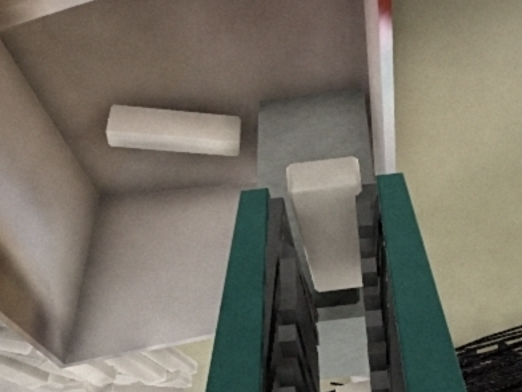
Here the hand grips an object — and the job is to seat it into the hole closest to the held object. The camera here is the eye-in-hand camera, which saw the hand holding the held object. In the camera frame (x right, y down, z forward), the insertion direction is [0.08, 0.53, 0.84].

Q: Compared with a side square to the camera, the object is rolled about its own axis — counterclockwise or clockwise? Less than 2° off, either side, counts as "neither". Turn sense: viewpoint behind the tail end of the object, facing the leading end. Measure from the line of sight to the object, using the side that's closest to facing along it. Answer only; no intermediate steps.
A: Clockwise
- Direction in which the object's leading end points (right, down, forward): [0.05, 0.45, 0.89]
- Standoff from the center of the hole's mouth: 7.4 mm
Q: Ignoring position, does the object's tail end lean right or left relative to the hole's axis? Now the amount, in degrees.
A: Right, 0.7°
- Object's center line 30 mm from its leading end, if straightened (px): (318, 168)
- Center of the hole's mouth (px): (330, 291)
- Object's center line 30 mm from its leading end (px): (324, 182)
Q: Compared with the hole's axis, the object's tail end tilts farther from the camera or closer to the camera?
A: Closer
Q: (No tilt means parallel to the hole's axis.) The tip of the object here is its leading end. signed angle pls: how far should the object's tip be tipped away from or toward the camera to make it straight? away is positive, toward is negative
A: -5.4°
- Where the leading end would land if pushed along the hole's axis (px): (346, 297)
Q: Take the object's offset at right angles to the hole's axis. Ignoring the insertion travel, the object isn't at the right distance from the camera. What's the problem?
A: It's too close to the camera.
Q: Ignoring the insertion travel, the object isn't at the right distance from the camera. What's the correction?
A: Move it farther from the camera.
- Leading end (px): (342, 277)
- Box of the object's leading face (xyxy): [313, 261, 371, 294]
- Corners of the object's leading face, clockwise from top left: (313, 268), (367, 261), (371, 287), (316, 294)
